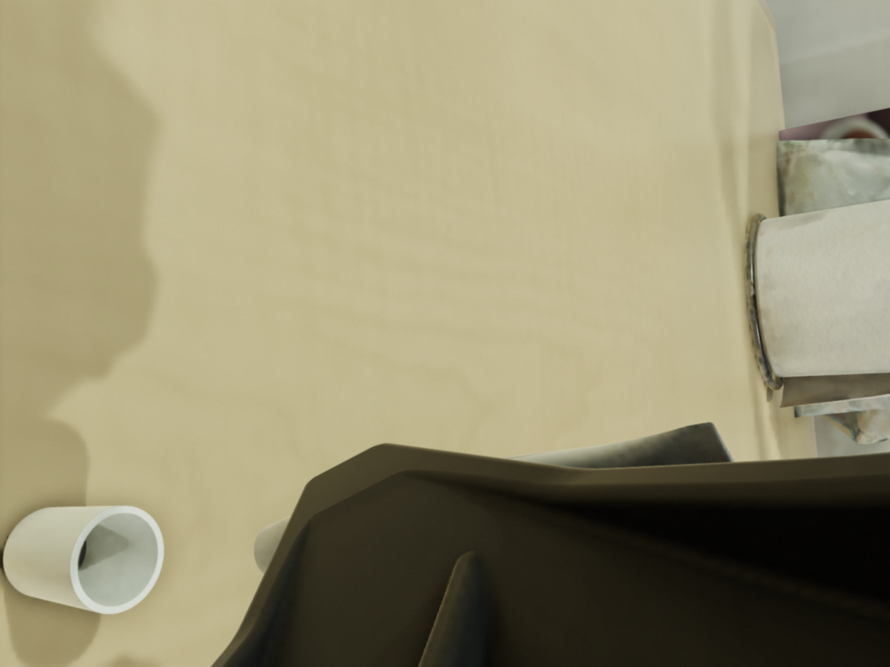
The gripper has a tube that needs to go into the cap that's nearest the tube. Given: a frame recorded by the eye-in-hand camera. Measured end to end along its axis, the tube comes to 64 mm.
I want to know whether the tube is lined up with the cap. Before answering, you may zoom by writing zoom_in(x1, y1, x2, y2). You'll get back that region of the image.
zoom_in(0, 317, 350, 667)
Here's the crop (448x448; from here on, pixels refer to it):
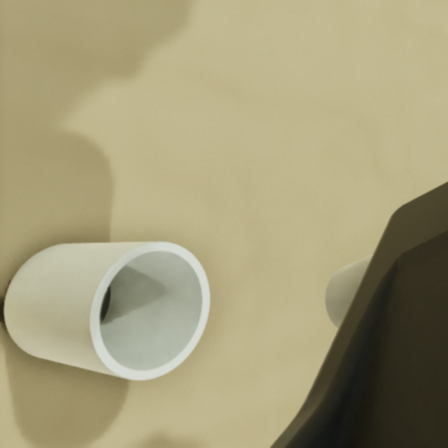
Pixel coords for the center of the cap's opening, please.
(153, 309)
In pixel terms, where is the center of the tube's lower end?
(345, 299)
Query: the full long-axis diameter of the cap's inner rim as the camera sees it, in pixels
123
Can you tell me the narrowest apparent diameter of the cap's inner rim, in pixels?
96
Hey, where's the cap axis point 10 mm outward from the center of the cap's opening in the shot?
(211, 316)
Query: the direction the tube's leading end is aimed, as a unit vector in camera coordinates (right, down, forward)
[-0.83, 0.23, 0.50]
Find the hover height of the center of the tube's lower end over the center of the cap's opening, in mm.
22
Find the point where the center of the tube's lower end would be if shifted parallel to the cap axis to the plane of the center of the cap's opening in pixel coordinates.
(210, 287)
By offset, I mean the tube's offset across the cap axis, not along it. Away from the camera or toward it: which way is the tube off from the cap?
away
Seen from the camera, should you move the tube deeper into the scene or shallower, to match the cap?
Shallower
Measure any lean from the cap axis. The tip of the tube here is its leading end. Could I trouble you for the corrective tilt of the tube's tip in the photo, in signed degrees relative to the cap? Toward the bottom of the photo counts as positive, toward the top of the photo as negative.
-8°
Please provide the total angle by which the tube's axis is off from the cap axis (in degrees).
8
